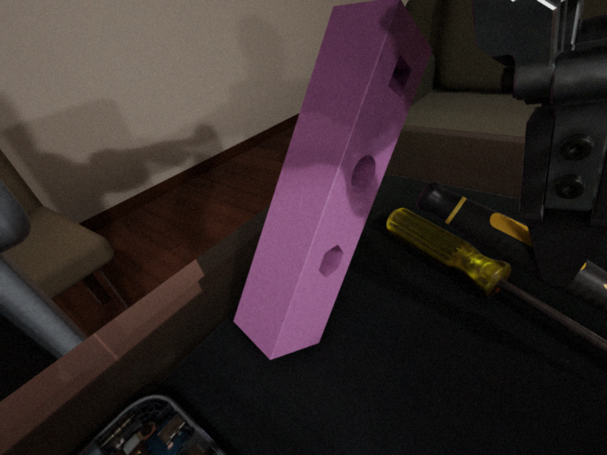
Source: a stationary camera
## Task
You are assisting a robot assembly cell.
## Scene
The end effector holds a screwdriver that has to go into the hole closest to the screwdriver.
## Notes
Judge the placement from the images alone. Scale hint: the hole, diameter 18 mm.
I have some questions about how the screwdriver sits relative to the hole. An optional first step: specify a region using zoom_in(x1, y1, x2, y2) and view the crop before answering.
zoom_in(280, 30, 600, 350)
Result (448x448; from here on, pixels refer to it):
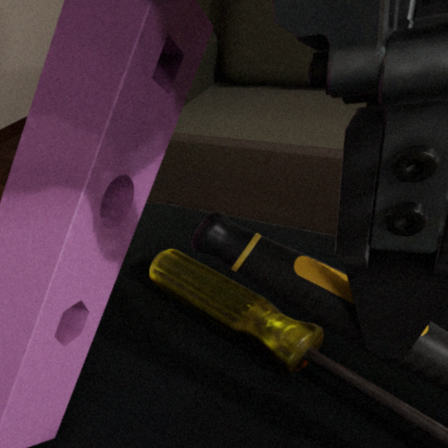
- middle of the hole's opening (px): (117, 202)
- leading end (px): (200, 227)
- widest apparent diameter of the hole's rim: 56 px
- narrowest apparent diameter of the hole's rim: 30 px
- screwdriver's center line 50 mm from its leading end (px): (379, 326)
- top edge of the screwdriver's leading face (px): (212, 208)
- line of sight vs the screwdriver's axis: 84.3°
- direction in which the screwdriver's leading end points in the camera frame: [-0.77, -0.54, 0.35]
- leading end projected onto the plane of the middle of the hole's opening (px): (124, 203)
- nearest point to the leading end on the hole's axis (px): (194, 226)
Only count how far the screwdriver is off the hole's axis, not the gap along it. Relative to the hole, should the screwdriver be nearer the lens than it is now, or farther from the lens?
Nearer
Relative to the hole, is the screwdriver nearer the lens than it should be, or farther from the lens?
Farther
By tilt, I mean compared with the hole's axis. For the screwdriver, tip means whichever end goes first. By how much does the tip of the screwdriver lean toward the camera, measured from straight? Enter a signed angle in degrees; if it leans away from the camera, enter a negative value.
16.0°
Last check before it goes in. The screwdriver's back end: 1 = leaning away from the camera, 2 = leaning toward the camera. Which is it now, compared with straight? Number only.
1
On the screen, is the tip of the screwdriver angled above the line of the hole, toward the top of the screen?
Yes
